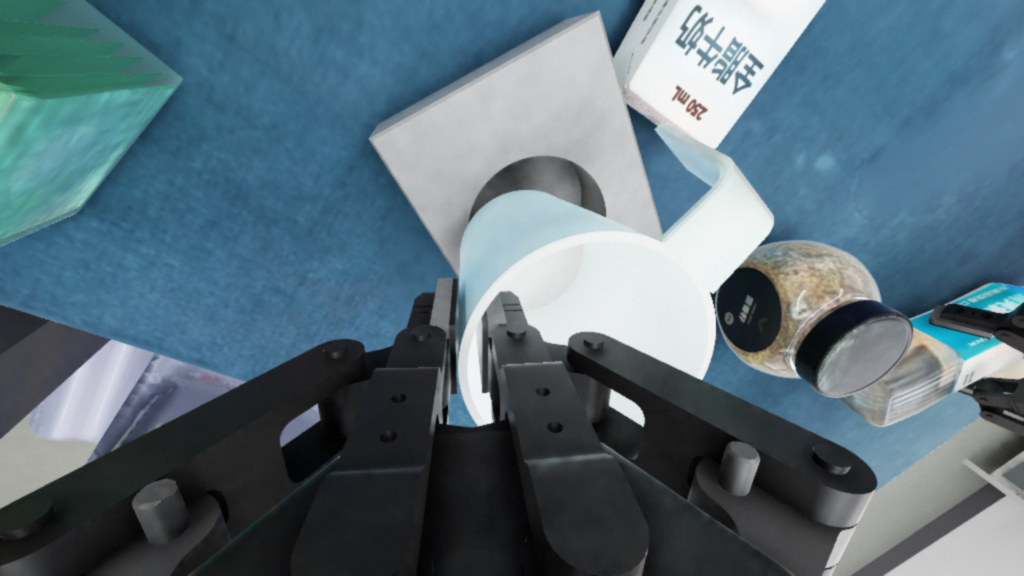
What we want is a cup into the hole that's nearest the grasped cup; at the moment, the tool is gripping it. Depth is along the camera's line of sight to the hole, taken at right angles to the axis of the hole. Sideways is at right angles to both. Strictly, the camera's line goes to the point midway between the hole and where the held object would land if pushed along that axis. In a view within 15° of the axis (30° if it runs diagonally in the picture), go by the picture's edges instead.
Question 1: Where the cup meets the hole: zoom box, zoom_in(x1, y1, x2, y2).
zoom_in(400, 70, 720, 390)
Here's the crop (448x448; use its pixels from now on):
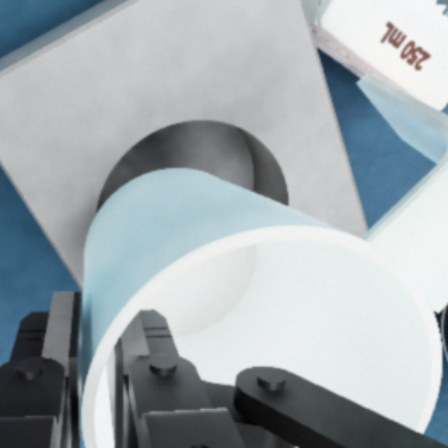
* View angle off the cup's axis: 21°
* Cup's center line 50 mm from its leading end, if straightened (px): [209, 327]
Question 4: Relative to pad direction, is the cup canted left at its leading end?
Yes
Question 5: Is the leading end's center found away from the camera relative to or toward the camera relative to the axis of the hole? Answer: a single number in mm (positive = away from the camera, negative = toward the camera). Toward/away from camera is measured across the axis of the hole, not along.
5.2
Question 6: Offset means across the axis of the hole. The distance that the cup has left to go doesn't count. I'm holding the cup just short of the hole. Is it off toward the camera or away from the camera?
It's off away from the camera.
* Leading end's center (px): [173, 258]
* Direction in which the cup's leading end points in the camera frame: [-0.17, -0.38, 0.91]
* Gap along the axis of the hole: 6.3 mm
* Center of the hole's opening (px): [194, 222]
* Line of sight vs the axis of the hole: 26°
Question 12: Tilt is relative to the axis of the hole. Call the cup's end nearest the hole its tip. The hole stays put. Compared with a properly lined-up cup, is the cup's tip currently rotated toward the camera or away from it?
The tip is rotated 6° away from the camera.
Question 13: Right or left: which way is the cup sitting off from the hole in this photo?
left
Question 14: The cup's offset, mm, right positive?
-13.5 mm
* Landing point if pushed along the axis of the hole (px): [170, 251]
